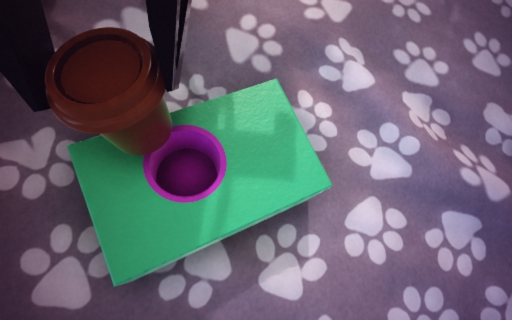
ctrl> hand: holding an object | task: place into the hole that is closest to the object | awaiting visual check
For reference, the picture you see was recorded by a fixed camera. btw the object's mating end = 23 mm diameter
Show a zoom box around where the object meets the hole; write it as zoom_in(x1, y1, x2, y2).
zoom_in(0, 20, 290, 310)
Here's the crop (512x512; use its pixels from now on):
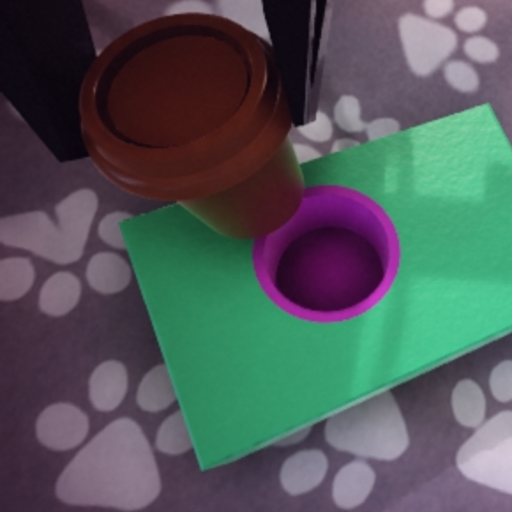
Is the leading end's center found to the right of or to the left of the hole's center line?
Left
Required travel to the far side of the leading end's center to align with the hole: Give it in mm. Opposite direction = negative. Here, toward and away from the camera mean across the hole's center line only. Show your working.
Leading end at [254, 195], hole at [328, 251]
Gap along the axis ≈ 5.0 mm
Pushed straight in, it lands at [258, 205]
Its miss has a component of 60.8 px to the far side
Scale that way ≈ 4.71 px/mm
Offset = 60.8 / 4.71 = 12.9 mm
Final answer: -12.9
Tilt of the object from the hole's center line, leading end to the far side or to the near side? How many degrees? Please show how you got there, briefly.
Leading end at [254, 195]
30 mm back along its center line: [181, 92]
If it were straight, that would be at [221, 111]
The difference has a component of 28.6 px to the far side
At about 6.21 px/mm, that's 28.6 / 6.21 = 4.6 mm
Its tail end leans asin(4.6 / 30) = 9° that way, so its leading end points to the near side
Final answer: 9 degrees to the near side
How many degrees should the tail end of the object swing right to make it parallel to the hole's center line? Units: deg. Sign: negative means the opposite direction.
9
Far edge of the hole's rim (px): [312, 196]
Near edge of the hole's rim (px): [344, 309]
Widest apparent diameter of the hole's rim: 126 px
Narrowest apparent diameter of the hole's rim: 117 px
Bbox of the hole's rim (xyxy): [264, 194, 389, 311]
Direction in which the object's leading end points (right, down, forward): [0.02, 0.40, 0.92]
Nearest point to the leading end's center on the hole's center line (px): [327, 243]
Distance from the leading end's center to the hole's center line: 16.8 mm
